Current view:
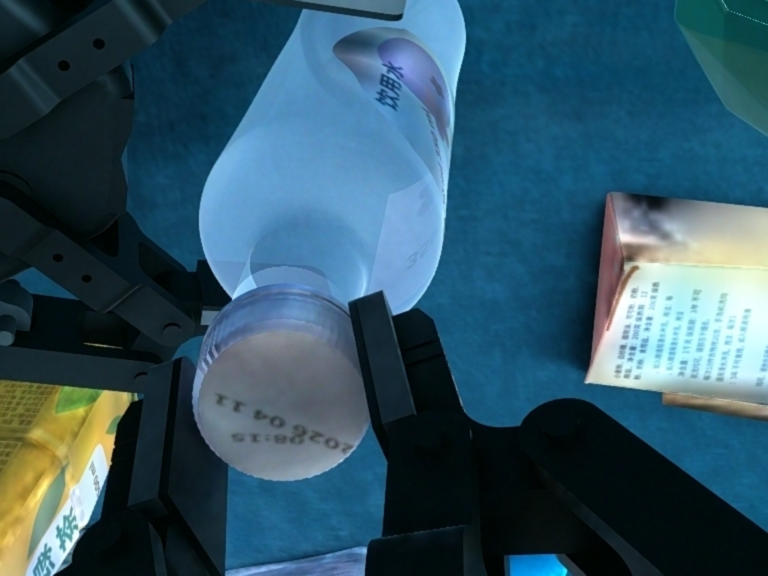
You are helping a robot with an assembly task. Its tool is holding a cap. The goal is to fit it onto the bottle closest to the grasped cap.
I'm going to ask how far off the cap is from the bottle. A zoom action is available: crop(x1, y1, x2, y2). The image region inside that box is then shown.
crop(150, 220, 420, 490)
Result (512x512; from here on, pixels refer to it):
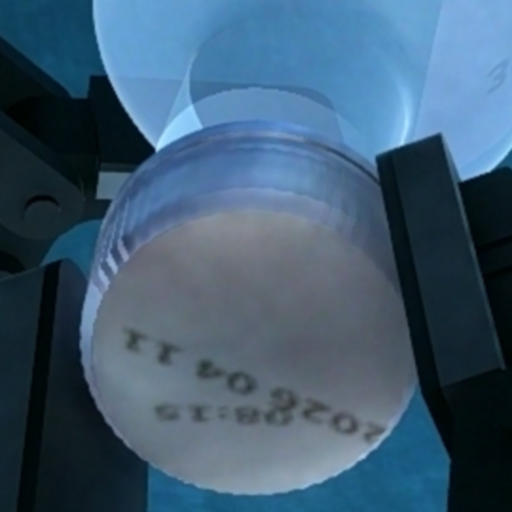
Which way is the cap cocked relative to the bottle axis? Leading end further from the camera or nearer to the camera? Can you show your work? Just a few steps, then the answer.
Leading end at [259, 272]
10 mm back along its center line: [255, 315]
If it were straight, that would be at [238, 334]
The difference has a component of 20.4 px nearer to the camera
At about 7.91 px/mm, that's 20.4 / 7.91 = 2.6 mm
Its tail end leans asin(2.6 / 10) = 15° that way, so its leading end points further from the camera
Final answer: Further
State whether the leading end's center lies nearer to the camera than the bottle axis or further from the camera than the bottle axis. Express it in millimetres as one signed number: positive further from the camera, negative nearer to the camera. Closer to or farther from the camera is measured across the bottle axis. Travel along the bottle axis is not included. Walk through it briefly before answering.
Leading end at [259, 272], bottle at [269, 190]
Gap along the axis ≈ 8.7 mm
Pushed straight on, it lands at [275, 222]
Its miss has a component of 28.4 px further from the camera
Scale that way ≈ 7.61 px/mm
Offset = 28.4 / 7.61 = 3.7 mm
Final answer: +3.7
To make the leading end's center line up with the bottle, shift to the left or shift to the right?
Left
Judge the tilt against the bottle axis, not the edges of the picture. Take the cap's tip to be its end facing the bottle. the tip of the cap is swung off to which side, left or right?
left
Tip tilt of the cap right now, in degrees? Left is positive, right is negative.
+5°
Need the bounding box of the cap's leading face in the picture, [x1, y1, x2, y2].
[95, 119, 420, 415]
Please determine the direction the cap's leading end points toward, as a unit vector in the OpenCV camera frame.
[-0.06, -0.34, 0.94]
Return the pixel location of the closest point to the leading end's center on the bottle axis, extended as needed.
[252, 239]
